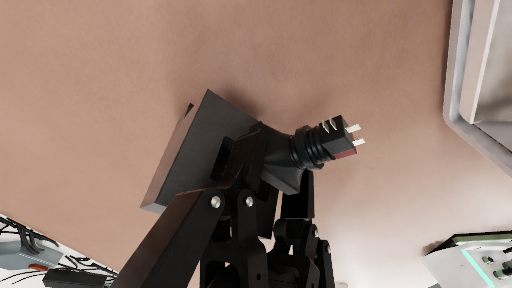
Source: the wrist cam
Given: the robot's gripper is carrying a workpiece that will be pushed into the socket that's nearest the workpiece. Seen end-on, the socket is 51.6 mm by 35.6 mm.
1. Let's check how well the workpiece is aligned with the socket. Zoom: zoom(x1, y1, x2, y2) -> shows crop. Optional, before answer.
zoom(120, 10, 380, 270)
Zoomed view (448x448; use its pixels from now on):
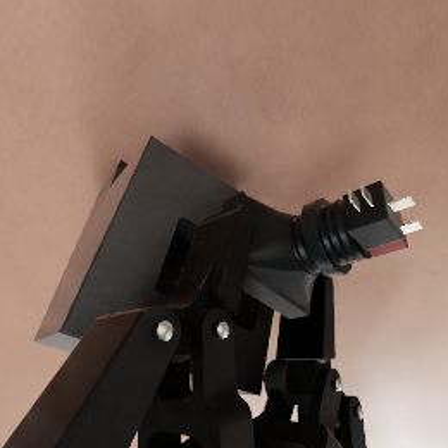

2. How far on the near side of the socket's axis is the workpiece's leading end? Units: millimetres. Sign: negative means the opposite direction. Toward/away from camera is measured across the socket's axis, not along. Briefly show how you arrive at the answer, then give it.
Leading end at [256, 261], socket at [217, 274]
Gap along the axis ≈ 17.6 mm
Pushed straight in, it lands at [232, 270]
Its miss has a component of 15.8 px to the far side
Scale that way ≈ 1.76 px/mm
Offset = 15.8 / 1.76 = 9.0 mm
=> -9.0

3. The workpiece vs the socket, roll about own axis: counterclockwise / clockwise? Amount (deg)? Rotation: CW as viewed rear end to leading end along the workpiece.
counterclockwise, 1 deg

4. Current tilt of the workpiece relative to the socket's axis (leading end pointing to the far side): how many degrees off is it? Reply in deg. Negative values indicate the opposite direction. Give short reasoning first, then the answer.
If it were straight, the workpiece would be seen about 42° from end-on
It's seen about 56° from end-on
Its rear end leans 56 - 42 = 14° to the far side, so its leading end points to the near side
=> -14
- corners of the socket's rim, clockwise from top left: [180, 215], [266, 262], [254, 332], [153, 290]
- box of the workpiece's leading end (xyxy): [209, 198, 290, 320]
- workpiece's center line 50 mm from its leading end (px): [371, 222]
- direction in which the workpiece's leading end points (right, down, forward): [-0.75, 0.32, 0.58]
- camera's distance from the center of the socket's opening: 15.6 cm
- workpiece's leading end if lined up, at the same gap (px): [241, 266]
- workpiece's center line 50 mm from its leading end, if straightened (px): [356, 225]
